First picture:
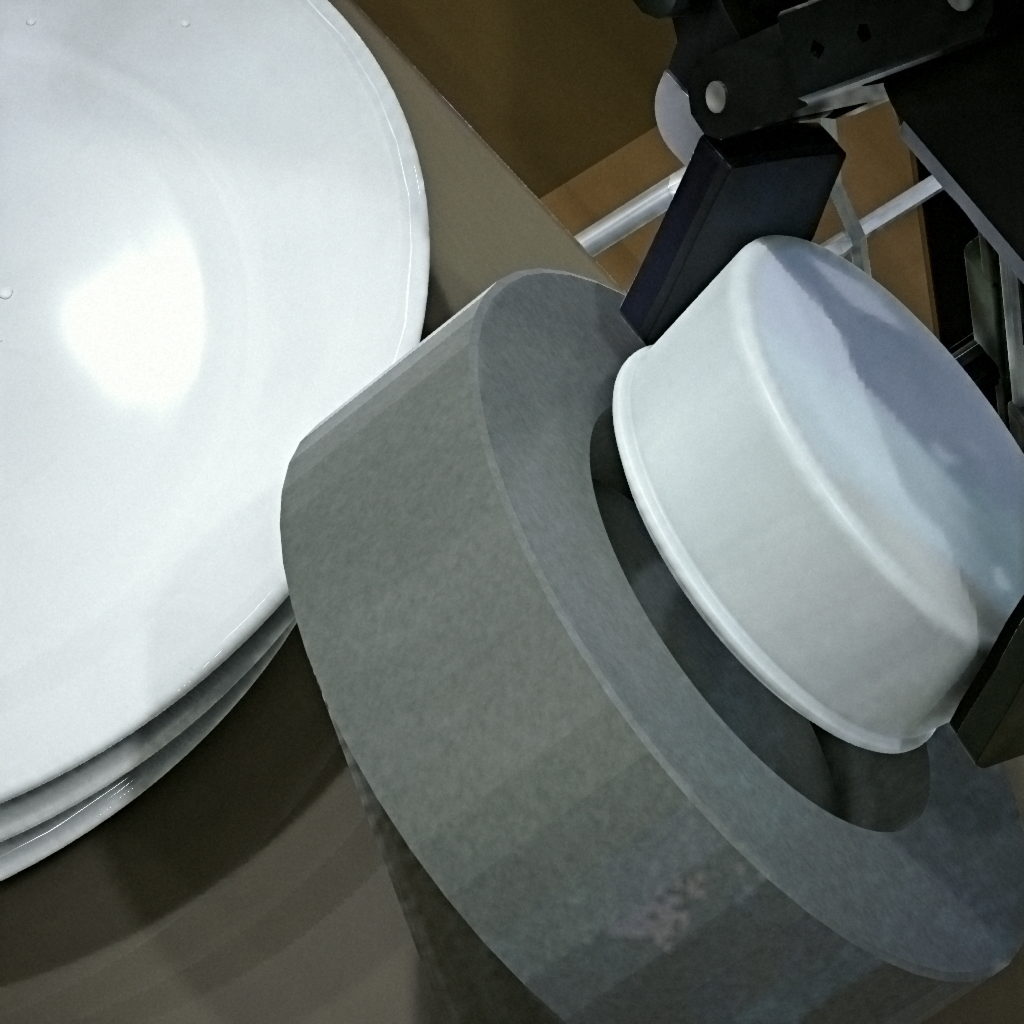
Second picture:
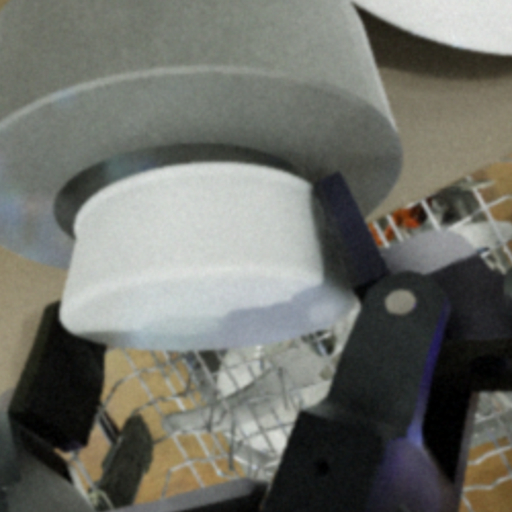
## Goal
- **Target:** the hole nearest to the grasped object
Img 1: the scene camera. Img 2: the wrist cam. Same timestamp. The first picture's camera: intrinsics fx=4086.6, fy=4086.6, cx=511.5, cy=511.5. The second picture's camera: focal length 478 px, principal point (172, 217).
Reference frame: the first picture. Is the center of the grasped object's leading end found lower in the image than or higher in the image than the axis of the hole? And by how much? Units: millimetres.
6.2 mm higher

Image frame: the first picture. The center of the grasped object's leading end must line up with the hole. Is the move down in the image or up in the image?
Down

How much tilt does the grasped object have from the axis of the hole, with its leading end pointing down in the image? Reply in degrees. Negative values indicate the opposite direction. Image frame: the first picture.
0.0

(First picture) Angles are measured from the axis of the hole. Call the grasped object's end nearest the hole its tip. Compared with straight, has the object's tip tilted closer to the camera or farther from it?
Farther from the camera.

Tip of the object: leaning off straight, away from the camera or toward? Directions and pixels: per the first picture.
Away
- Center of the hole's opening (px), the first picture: (763, 612)
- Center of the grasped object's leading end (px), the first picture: (766, 556)
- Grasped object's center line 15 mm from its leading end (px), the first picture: (845, 498)
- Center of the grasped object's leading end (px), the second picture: (199, 223)
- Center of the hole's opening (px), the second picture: (181, 214)
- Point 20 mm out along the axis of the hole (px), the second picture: (187, 279)
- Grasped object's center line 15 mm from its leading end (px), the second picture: (203, 273)
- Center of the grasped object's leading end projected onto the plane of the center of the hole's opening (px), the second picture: (198, 207)
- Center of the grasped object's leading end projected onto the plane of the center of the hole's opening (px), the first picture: (740, 575)

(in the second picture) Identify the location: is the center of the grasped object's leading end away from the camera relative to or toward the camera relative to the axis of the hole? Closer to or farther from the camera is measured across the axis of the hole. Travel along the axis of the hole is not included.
Toward

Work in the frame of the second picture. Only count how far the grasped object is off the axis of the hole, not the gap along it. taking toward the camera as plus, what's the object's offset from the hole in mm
+3.9 mm
